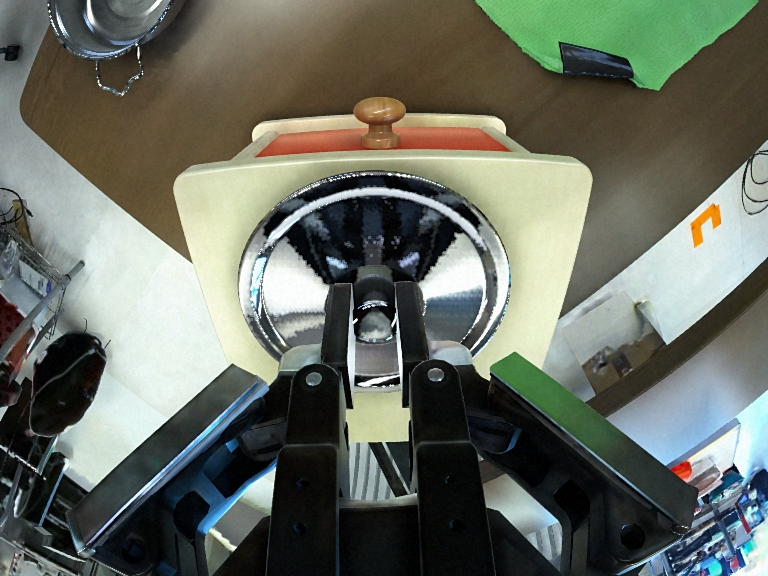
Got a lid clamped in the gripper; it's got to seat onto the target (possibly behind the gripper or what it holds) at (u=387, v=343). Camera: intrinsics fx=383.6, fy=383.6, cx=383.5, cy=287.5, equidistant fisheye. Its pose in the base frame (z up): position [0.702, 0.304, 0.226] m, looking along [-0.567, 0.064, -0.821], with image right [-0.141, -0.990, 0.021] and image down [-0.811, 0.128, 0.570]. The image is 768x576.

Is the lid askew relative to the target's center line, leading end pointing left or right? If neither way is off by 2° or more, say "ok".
ok

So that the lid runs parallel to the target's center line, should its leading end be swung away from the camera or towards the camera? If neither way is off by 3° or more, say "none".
none

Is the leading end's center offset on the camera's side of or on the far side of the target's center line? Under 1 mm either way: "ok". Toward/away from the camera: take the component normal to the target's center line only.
camera's side

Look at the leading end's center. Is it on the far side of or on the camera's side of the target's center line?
camera's side

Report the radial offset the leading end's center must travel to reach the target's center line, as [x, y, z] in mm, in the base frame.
[-28.4, -3.7, 0.0]

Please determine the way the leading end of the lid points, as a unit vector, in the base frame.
[0.03, 0.01, -1.00]

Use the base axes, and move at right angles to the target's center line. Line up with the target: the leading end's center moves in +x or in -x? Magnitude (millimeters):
28 mm -x

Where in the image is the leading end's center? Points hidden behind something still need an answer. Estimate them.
(366, 296)

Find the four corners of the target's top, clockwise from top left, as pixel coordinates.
(166, 178), (598, 166), (518, 432), (259, 441)

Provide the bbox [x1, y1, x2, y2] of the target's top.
[166, 166, 598, 441]

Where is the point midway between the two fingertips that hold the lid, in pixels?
(374, 305)

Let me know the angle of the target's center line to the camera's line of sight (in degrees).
43.1

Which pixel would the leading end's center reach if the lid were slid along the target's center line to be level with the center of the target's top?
(367, 288)
